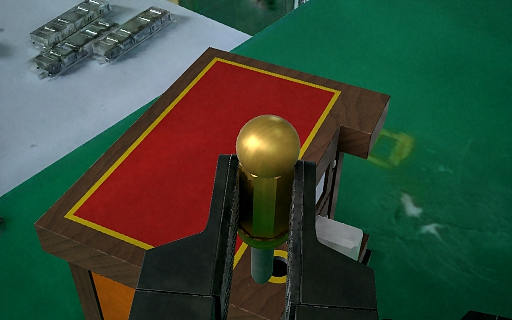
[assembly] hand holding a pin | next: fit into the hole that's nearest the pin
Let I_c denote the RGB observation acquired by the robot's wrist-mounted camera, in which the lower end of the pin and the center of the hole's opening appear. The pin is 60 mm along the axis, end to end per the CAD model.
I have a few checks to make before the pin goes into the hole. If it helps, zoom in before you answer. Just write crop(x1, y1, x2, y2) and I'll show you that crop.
crop(170, 140, 350, 320)
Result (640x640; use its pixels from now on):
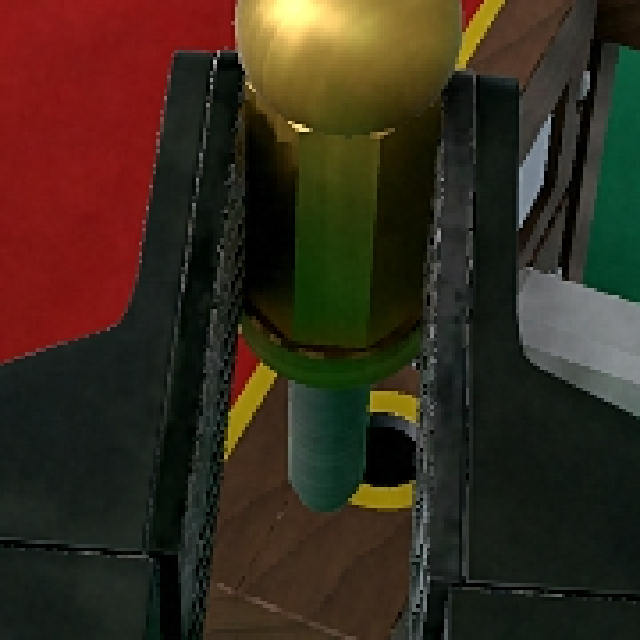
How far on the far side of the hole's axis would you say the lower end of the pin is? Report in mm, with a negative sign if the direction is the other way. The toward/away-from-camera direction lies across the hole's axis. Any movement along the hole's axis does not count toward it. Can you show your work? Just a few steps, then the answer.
Leading end at [324, 491], hole at [383, 448]
Gap along the axis ≈ 12.6 mm
Pushed straight in, it lands at [320, 583]
Its miss has a component of 138.1 px closer to the camera
Scale that way ≈ 9.63 px/mm
Offset = 138.1 / 9.63 = 14.3 mm
Answer: -14.3
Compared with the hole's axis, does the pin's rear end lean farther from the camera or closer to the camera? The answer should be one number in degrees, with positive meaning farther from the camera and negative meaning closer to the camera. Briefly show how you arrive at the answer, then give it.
If it were straight, the pin would be seen about 37° from end-on
It's seen about 32° from end-on
Its rear end leans 37 - 32 = 5° closer to the camera, so its leading end points farther from the camera
Answer: -5
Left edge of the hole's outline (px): [341, 446]
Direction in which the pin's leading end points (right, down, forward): [-0.02, 0.68, 0.73]
